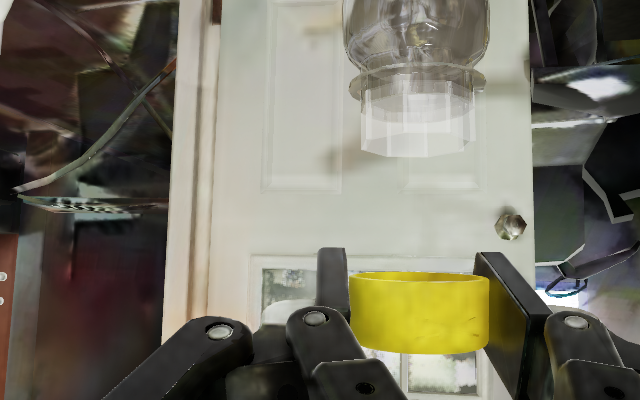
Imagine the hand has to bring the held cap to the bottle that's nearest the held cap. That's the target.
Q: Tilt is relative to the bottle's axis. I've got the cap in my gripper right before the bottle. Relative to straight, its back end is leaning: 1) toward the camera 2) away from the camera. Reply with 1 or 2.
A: 2
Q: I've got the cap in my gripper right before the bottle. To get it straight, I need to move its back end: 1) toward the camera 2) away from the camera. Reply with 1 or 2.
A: 1
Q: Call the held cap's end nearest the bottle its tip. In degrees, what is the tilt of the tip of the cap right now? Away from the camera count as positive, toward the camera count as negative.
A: -6°
